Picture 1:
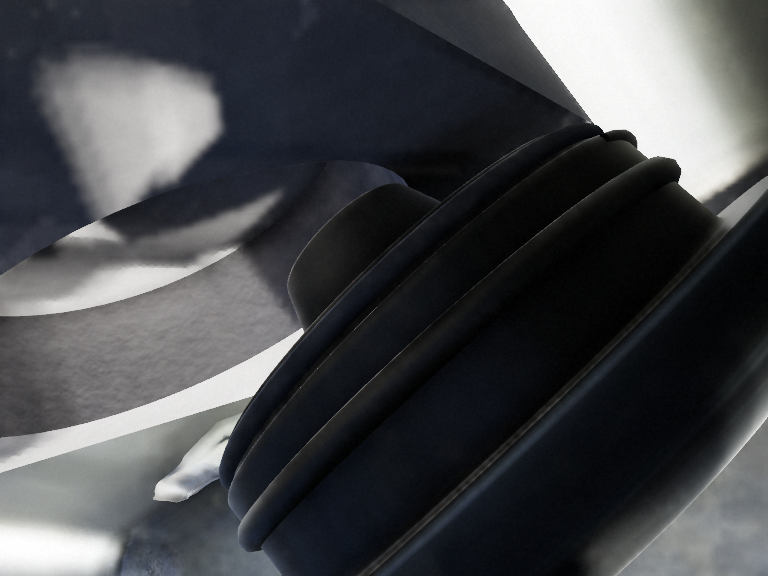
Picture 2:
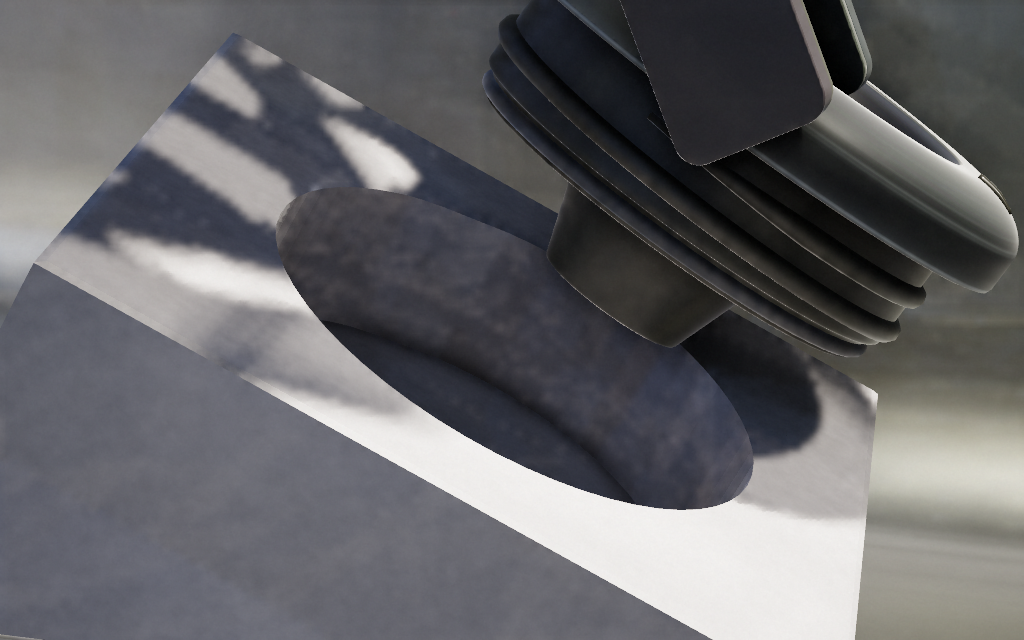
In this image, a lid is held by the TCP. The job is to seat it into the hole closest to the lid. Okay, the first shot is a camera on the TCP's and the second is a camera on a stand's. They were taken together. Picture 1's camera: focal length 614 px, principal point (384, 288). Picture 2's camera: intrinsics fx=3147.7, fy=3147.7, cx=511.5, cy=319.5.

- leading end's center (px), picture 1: (348, 241)
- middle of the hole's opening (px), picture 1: (202, 314)
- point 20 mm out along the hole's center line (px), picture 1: (256, 425)
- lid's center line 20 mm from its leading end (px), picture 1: (437, 335)
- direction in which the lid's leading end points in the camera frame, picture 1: [-0.67, -0.70, 0.24]
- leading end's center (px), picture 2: (609, 300)
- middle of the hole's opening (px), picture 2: (518, 340)
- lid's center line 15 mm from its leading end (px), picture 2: (667, 221)
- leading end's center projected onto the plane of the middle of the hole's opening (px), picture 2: (599, 317)
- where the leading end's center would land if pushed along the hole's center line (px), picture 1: (338, 225)
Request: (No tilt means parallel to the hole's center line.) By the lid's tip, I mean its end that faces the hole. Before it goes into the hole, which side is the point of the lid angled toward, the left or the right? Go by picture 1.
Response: It's angled toward the left.
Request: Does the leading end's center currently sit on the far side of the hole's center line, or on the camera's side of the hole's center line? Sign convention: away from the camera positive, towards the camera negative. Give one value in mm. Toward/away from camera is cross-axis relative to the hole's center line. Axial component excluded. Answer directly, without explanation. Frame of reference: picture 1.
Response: -7.6
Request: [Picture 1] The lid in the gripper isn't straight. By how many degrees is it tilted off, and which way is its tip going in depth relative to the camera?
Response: 2°, tip away from the camera
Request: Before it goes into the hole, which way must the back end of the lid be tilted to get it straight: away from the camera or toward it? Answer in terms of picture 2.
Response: The back end must be tilted 11° toward the camera.
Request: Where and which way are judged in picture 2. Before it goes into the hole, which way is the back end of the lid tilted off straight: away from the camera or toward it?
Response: The back end is tilted 11° away from the camera.
